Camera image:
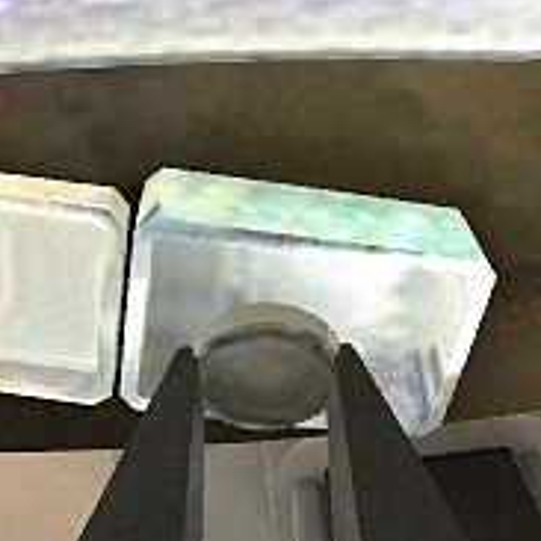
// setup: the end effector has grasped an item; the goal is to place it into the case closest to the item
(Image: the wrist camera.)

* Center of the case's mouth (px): [302, 339]
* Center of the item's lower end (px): [265, 352]
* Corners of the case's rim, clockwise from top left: [152, 231], [481, 274], [425, 425], [135, 397]
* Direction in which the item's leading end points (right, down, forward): [-0.03, -0.59, 0.81]
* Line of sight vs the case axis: 37 degrees
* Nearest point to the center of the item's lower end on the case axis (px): [304, 349]
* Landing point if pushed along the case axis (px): [265, 343]

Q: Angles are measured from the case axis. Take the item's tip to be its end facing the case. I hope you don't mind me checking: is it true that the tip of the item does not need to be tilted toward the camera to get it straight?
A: Yes

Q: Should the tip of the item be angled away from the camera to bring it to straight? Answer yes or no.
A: yes
